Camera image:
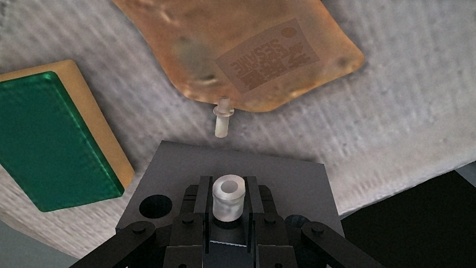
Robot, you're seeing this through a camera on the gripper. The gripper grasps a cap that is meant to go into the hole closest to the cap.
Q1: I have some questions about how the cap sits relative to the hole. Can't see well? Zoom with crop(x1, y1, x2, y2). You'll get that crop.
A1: crop(190, 150, 290, 250)
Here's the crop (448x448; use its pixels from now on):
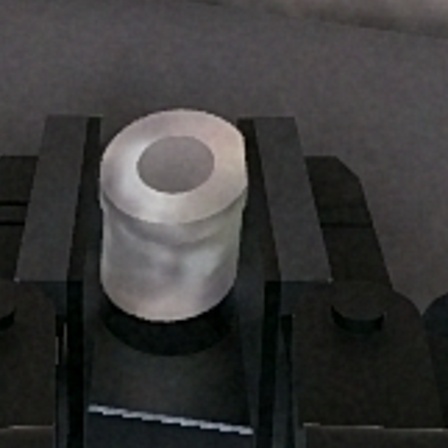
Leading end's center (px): [165, 274]
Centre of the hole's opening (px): [167, 297]
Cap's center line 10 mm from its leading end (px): [170, 215]
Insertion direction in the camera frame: [-0.13, 0.84, 0.52]
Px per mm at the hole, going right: 7.9
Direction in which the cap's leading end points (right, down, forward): [-0.07, 0.83, 0.55]
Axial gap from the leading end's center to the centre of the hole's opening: 8.1 mm
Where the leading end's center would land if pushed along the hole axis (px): [158, 319]

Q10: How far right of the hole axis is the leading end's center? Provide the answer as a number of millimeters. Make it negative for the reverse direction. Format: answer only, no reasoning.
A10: -0.6

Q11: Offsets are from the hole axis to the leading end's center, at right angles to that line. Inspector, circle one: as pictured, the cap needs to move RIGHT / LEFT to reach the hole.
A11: Right

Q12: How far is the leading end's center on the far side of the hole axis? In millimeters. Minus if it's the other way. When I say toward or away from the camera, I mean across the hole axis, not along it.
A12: -3.8

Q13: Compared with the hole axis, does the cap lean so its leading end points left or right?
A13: Right

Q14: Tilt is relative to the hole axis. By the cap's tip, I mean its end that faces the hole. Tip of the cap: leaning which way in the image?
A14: Right

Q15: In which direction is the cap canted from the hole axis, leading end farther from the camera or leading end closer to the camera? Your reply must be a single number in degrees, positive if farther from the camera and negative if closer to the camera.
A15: 2
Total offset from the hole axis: 3.9 mm
